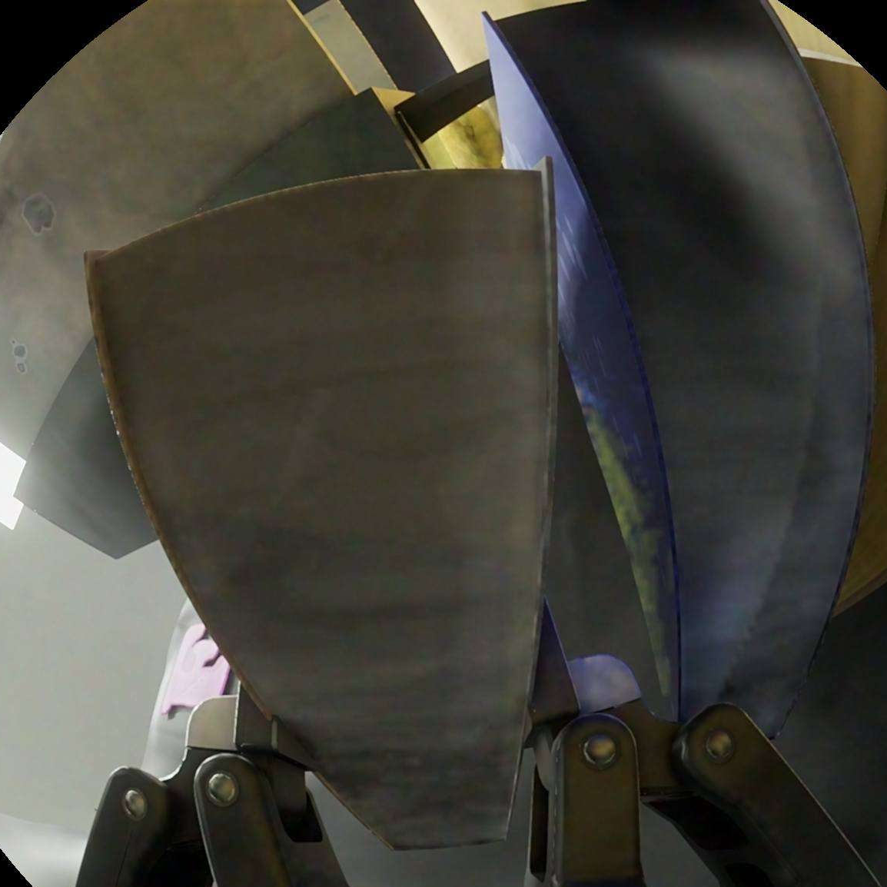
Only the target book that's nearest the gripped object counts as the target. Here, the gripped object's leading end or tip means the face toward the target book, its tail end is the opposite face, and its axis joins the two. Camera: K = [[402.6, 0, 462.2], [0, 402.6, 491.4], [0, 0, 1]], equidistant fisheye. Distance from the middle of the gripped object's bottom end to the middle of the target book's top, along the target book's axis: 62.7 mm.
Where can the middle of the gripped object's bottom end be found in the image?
(455, 462)
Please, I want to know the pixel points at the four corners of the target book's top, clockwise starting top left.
(478, 7), (590, 437), (674, 770), (513, 224)
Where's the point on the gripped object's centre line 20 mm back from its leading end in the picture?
(410, 466)
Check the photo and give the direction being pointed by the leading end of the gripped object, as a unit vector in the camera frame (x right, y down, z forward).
[0.99, -0.10, 0.07]
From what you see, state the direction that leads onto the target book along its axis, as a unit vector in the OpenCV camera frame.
[0.91, -0.27, -0.31]
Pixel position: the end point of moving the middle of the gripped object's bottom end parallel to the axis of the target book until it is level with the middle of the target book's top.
(594, 419)
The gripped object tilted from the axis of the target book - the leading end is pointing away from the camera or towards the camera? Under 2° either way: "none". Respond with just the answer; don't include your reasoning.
away
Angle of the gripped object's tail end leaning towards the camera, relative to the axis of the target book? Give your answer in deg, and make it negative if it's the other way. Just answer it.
21
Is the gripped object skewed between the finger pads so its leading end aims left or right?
right
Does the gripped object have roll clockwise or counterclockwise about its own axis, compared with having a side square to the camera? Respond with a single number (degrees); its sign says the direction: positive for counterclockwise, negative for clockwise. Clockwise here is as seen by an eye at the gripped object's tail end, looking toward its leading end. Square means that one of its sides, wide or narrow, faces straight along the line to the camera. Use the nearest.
-24
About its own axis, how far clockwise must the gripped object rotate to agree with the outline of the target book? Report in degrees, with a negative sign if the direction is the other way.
1
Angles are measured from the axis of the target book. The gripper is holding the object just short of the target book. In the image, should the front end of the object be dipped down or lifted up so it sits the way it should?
up
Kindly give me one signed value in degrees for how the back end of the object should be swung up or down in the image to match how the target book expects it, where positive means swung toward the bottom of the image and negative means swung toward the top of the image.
+13°
